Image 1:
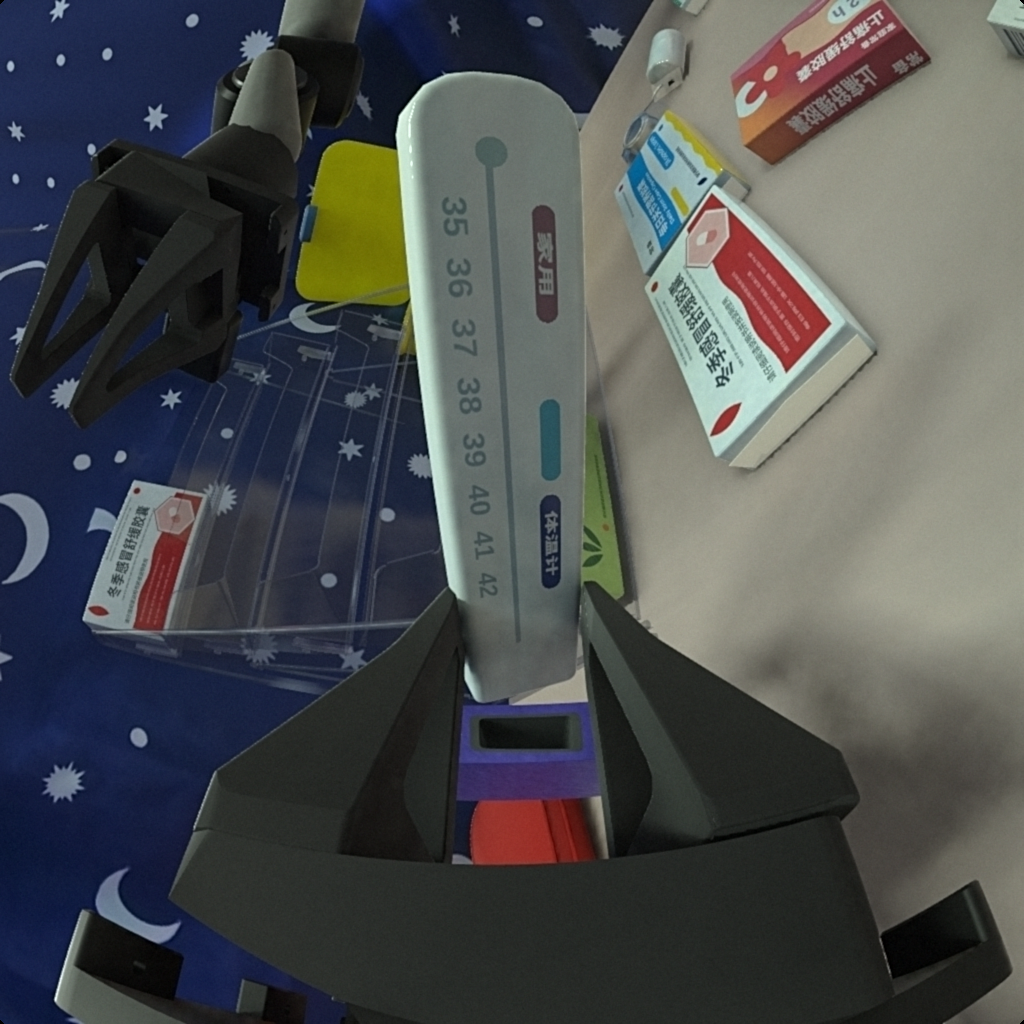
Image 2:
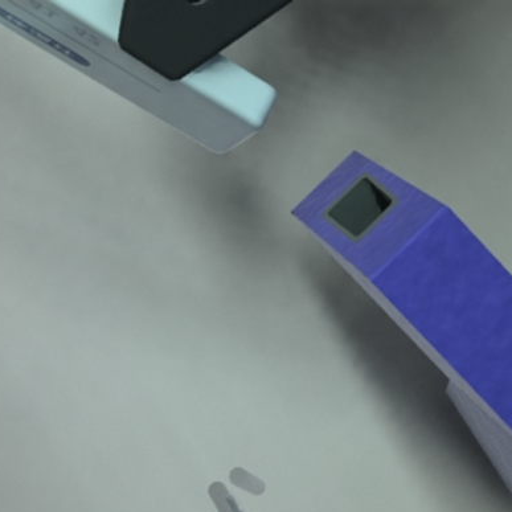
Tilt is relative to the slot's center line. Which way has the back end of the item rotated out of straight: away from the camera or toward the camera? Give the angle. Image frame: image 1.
Away from the camera, 14.8°
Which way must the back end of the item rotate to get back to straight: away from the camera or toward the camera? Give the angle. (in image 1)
Toward the camera, 14.8°
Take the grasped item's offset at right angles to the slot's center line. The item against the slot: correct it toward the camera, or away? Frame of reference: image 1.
toward the camera
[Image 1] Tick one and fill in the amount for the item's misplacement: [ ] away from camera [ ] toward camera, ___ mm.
Away from camera, 5 mm
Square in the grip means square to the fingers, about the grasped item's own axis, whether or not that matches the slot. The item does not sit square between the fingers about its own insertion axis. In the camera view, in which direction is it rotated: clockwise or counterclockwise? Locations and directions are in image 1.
Counterclockwise
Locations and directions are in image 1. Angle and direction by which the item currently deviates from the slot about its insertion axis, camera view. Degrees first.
20.9° counterclockwise
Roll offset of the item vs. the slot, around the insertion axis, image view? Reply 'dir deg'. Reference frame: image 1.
ccw 20.9
